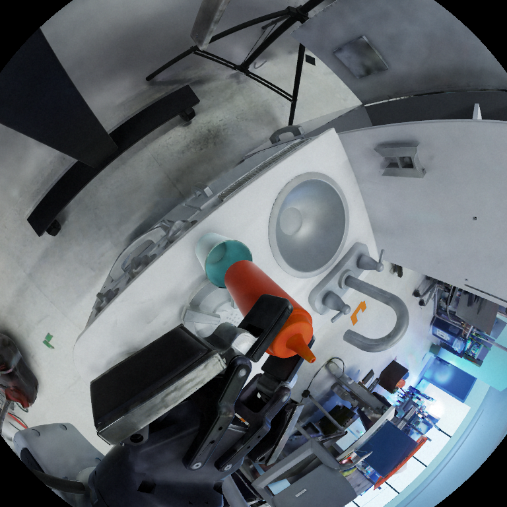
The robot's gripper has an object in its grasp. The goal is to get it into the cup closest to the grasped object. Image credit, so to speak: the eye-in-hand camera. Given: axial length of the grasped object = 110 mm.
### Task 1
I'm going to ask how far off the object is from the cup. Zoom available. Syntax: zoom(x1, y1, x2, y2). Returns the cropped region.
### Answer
zoom(160, 190, 360, 390)
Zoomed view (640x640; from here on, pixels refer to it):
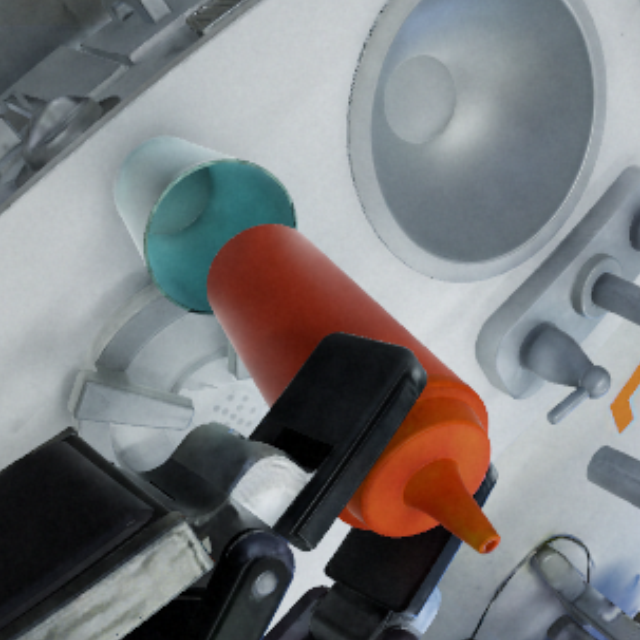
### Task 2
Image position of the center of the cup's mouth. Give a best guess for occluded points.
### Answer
(224, 240)
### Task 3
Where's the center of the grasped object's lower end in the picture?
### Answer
(263, 279)
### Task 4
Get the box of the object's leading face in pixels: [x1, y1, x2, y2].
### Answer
[205, 222, 318, 331]
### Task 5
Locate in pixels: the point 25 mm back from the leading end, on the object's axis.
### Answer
(295, 319)
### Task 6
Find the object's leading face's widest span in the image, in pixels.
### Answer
119
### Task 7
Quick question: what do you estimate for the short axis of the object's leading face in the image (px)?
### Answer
102
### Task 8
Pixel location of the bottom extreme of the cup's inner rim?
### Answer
(226, 311)
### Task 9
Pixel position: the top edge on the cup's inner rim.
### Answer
(221, 163)
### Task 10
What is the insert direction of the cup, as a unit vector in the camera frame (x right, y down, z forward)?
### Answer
[-0.44, -0.25, 0.86]
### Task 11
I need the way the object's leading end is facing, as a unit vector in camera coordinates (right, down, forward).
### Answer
[-0.37, -0.31, 0.88]
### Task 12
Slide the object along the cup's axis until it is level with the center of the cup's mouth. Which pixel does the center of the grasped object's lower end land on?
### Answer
(251, 268)
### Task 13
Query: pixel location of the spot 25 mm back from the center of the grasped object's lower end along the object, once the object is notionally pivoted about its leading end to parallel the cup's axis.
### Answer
(302, 313)
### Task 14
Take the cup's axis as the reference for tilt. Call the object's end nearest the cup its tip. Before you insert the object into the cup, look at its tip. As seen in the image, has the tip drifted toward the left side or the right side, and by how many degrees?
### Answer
The right side, 4 degrees
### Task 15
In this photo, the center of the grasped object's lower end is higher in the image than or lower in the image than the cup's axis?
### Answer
Lower
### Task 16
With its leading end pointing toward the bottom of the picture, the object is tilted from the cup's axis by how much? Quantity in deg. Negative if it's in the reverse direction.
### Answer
-3
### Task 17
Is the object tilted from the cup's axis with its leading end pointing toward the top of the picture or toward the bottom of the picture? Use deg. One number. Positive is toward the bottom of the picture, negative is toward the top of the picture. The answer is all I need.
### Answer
-3
